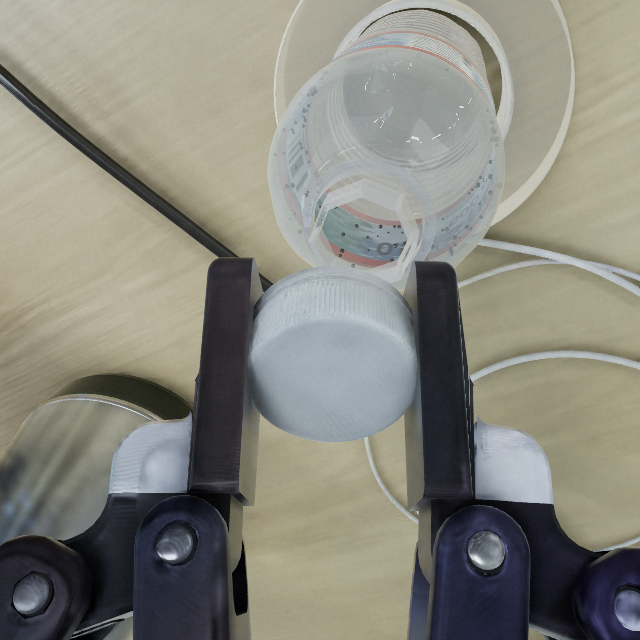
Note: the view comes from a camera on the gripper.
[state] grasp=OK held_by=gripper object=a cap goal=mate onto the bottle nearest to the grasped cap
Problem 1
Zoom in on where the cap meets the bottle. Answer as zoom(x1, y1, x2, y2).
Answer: zoom(160, 120, 530, 490)
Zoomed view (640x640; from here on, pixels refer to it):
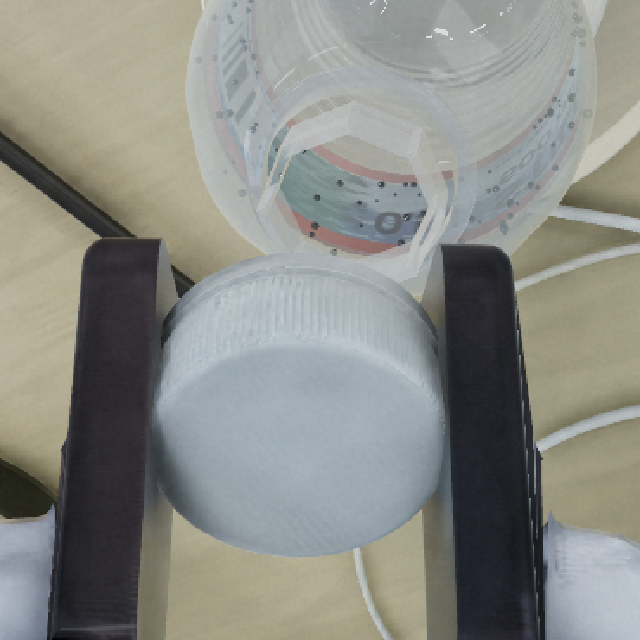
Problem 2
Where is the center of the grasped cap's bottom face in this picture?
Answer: (297, 374)
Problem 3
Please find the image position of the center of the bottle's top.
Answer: (348, 213)
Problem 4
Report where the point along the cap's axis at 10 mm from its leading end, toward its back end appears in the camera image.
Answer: (297, 443)
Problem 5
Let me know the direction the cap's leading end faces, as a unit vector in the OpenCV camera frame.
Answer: [0.02, -0.61, 0.80]
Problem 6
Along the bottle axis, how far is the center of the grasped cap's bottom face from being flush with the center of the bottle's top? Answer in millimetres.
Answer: 35 mm
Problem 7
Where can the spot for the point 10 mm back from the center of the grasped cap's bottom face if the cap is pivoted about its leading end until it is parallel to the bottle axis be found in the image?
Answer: (278, 431)
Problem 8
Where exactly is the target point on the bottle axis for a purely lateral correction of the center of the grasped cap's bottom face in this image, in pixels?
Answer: (302, 354)
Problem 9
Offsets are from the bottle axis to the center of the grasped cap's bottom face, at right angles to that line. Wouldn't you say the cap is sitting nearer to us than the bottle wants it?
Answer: No
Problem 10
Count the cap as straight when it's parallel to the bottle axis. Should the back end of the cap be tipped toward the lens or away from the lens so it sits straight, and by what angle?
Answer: Toward the lens, 4°
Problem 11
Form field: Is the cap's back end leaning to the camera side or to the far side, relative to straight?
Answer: The back end leans 4° to the far side.
